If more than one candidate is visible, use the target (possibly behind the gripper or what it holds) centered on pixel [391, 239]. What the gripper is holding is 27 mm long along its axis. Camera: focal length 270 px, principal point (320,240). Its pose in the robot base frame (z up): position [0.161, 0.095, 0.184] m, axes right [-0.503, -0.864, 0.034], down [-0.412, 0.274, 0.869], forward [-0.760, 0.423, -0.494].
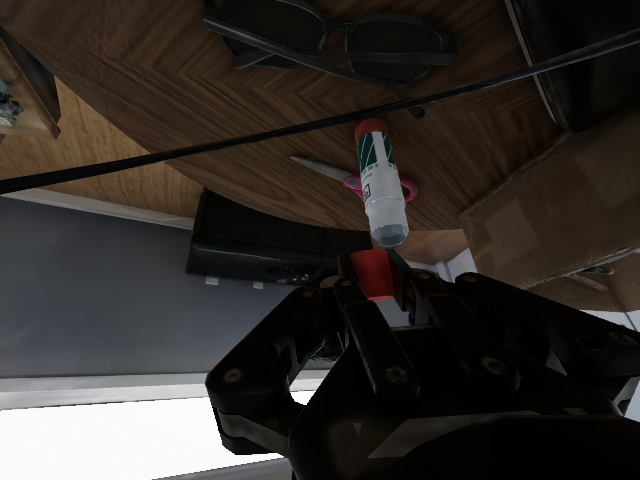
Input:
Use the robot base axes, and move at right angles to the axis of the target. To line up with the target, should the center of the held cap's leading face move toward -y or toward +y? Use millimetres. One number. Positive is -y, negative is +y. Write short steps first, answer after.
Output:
Move to the right ≈ 16.5 mm, along [-0.27, -0.96, 0.00]
Move away from the viewer ≈ 1.9 mm, along [-0.96, 0.27, 0.00]
y: 16.5 × -0.96 + 1.9 × 0.27 = -15.3 mm
So: +15.3
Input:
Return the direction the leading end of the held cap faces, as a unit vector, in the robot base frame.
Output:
[0.16, -0.03, -0.99]
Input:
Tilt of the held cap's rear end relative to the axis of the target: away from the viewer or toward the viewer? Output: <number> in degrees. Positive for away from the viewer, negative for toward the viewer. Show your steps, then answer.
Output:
Leading end at (366,256)
20 mm back along its center line: (371,288)
If it were straight, that would be at (370,287)
The difference has a component of 1.9 px away from the viewer
At about 0.57 px/mm, that's 1.9 / 0.57 = 3.3 mm
Its rear end leans asin(3.3 / 20) = 9° that way, so its leading end points toward the viewer
So: +9
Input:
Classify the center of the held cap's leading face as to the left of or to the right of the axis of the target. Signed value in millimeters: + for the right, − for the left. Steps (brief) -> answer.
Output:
Leading end at (366,256), target at (391,239)
Gap along the axis ≈ 9.8 mm
Pushed straight on, it lands at (364,242)
Its miss has a component of 26.7 px to the left
Scale that way ≈ 1.62 px/mm
Offset = 26.7 / 1.62 = 16.5 mm
So: -16.5
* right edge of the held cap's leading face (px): (388,252)
